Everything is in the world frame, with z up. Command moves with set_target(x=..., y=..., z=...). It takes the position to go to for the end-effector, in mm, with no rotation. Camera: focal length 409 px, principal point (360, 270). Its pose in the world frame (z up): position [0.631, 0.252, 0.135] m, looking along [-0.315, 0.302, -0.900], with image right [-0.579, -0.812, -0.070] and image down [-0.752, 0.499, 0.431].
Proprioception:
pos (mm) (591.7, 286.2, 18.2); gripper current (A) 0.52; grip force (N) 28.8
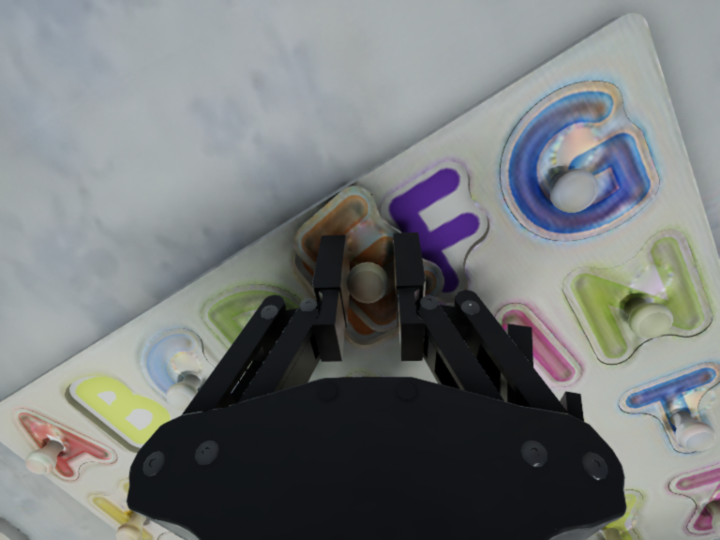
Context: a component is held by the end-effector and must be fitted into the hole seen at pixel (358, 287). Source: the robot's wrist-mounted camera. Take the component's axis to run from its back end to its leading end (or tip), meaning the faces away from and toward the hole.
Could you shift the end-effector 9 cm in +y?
set_target(x=591.7, y=376.2, z=18.2)

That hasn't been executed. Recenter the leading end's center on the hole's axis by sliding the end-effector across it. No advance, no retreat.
set_target(x=582.6, y=297.6, z=18.2)
